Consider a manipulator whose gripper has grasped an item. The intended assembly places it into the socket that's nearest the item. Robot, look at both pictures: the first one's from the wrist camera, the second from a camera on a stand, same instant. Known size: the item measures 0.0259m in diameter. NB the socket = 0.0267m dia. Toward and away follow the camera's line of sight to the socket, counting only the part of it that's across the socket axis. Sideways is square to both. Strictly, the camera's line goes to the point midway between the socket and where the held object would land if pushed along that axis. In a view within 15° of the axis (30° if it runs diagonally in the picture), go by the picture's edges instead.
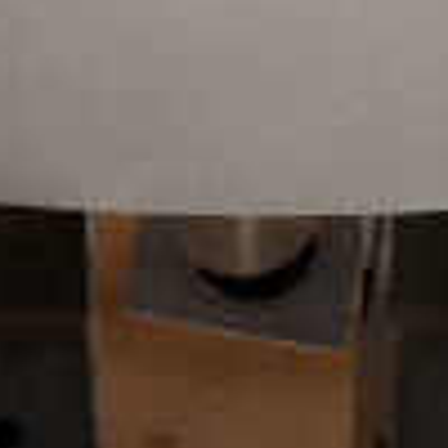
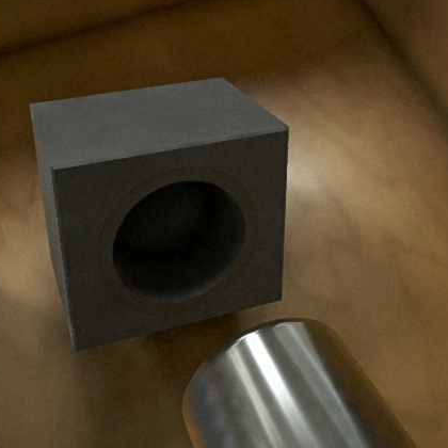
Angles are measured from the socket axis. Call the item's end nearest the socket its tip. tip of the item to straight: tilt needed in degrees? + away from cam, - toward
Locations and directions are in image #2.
+10°

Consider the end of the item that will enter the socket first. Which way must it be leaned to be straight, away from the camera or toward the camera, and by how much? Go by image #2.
Away from the camera, 10°

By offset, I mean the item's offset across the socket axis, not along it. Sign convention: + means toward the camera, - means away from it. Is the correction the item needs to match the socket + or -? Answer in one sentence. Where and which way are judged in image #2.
The correction is +.
